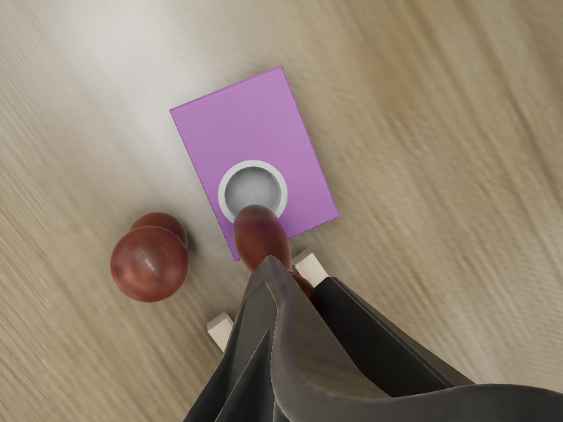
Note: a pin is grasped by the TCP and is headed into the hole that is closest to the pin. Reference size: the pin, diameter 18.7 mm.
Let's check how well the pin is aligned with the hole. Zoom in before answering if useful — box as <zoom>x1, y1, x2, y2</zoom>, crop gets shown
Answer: <zoom>170, 140, 340, 310</zoom>
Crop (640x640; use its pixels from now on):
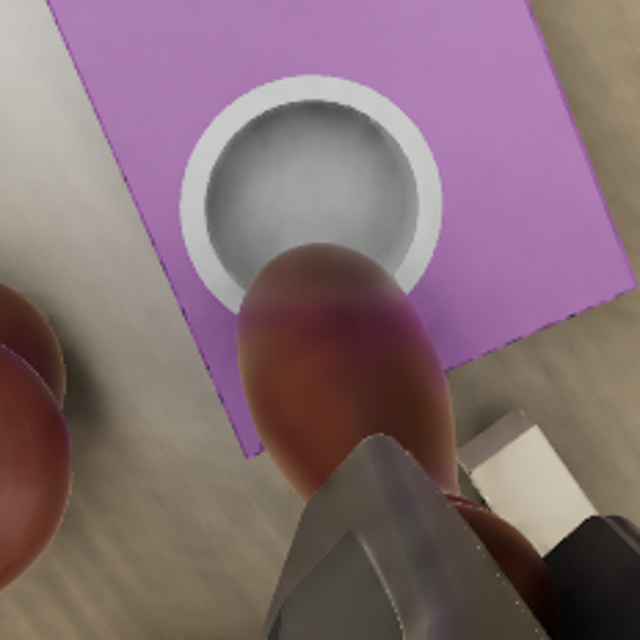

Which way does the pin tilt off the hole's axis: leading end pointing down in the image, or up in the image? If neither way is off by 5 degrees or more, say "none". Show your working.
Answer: Leading end at (317, 315)
30 mm back along its center line: (364, 433)
If it were straight, that would be at (357, 370)
The difference has a component of 64.7 px down in the image
At about 10.94 px/mm, that's 64.7 / 10.94 = 5.9 mm
Its rear end leans asin(5.9 / 30) = 11° that way, so its leading end points up in the image
Answer: up

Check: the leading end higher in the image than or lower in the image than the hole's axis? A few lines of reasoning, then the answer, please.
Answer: Leading end at (317, 315), hole at (312, 207)
Gap along the axis ≈ 4.4 mm
Pushed straight in, it lands at (312, 308)
Its miss has a component of 100.5 px down in the image
Scale that way ≈ 9.34 px/mm
Offset = 100.5 / 9.34 = 10.8 mm
Answer: lower

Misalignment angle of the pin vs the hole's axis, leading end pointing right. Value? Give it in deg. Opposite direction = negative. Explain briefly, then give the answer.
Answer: Leading end at (317, 315)
30 mm back along its center line: (364, 433)
If it were straight, that would be at (357, 370)
The difference has a component of 6.9 px right
At about 11.07 px/mm, that's 6.9 / 11.07 = 0.6 mm
Its rear end leans asin(0.6 / 30) = 1° that way, so its leading end points left
Answer: -1
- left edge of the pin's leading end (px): (236, 318)
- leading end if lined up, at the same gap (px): (317, 212)
